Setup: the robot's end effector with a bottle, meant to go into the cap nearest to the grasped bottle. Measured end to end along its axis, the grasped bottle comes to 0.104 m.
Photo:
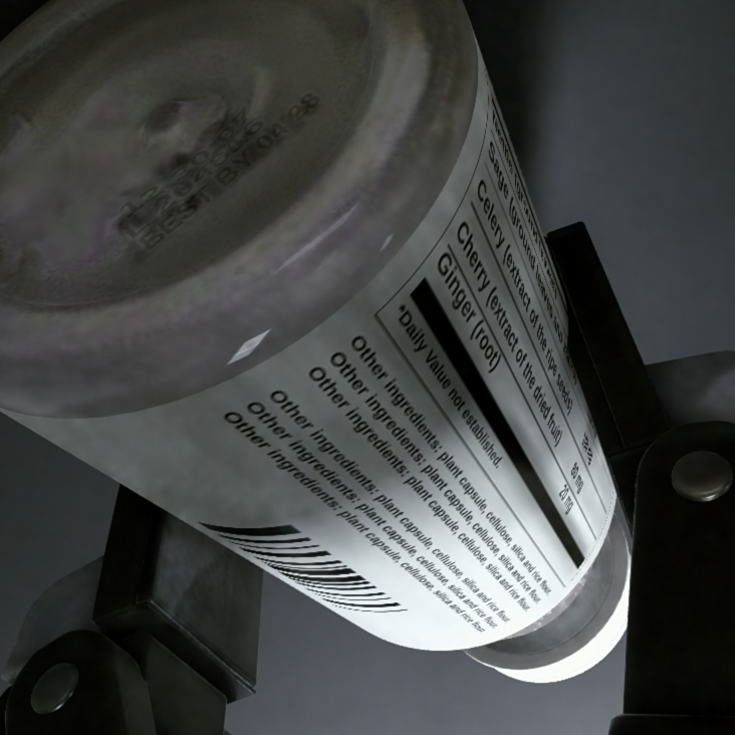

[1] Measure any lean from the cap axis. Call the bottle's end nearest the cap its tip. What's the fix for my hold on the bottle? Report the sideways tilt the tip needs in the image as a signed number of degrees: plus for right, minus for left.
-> 6°
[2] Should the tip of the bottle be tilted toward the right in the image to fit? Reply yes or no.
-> yes
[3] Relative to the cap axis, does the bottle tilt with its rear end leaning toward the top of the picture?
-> No
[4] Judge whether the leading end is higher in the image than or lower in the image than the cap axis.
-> Lower
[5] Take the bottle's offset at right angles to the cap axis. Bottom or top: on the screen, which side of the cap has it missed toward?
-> bottom
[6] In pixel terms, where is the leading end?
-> (498, 538)
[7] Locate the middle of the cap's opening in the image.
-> (527, 566)
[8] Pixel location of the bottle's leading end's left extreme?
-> (404, 551)
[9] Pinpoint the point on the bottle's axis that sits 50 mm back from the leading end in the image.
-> (399, 413)
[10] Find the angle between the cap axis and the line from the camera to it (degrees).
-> 30°
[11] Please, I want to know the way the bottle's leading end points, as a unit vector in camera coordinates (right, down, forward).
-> [0.28, 0.48, 0.83]
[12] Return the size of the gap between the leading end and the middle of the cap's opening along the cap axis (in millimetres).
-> 22.8 mm
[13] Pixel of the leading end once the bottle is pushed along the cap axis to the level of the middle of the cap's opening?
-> (538, 586)
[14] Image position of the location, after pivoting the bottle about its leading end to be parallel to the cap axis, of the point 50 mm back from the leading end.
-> (367, 381)
